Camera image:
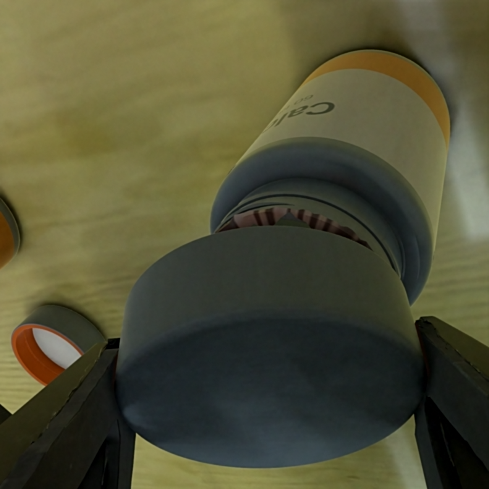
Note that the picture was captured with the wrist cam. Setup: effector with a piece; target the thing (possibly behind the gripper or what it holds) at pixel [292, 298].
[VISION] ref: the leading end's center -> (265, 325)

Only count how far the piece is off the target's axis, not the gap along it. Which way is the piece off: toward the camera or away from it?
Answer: Toward the camera, 1 mm.
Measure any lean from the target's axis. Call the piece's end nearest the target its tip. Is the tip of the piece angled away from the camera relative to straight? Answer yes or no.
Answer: no
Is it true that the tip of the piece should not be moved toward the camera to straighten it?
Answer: Yes
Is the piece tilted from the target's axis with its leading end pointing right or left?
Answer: Left
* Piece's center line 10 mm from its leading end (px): (268, 373)
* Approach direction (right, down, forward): [0.34, -0.53, 0.78]
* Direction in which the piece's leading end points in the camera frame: [-0.02, -0.71, 0.70]
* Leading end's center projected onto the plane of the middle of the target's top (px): (283, 288)
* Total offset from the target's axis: 3 mm
